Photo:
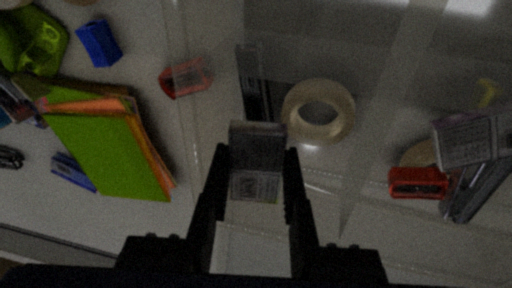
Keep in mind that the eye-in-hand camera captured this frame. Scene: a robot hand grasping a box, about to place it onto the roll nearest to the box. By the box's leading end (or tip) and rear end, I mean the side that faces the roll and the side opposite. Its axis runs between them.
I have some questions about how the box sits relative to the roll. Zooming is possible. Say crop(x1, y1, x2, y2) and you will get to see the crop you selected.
crop(110, 0, 390, 280)
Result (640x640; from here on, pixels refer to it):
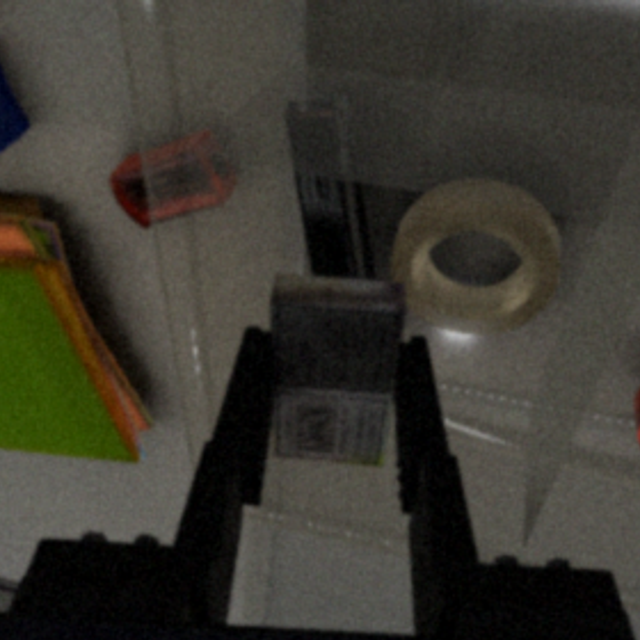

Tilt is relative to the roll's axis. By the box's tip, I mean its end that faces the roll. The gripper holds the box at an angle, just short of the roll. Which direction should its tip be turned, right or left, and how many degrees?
Right, 9 degrees

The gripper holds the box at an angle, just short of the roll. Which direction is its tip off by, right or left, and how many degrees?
Left, 9 degrees

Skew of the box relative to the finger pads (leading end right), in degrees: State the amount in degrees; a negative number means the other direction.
2

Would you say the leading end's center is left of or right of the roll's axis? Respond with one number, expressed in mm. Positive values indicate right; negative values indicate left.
-30.1

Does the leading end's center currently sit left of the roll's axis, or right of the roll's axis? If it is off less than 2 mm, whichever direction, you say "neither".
Left

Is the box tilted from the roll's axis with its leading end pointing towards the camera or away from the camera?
Away

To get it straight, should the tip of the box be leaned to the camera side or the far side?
Lean it 4° to the camera side.

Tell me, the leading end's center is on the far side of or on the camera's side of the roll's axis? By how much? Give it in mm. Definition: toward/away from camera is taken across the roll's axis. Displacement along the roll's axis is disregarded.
3.1 mm to the far side

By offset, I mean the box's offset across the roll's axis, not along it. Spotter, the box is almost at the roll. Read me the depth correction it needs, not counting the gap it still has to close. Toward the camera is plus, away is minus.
+3.1 mm
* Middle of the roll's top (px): (472, 274)
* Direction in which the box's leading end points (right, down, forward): [0.07, -0.64, 0.77]
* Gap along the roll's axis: 41.5 mm
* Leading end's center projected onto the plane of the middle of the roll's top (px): (366, 261)
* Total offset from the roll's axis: 30.2 mm
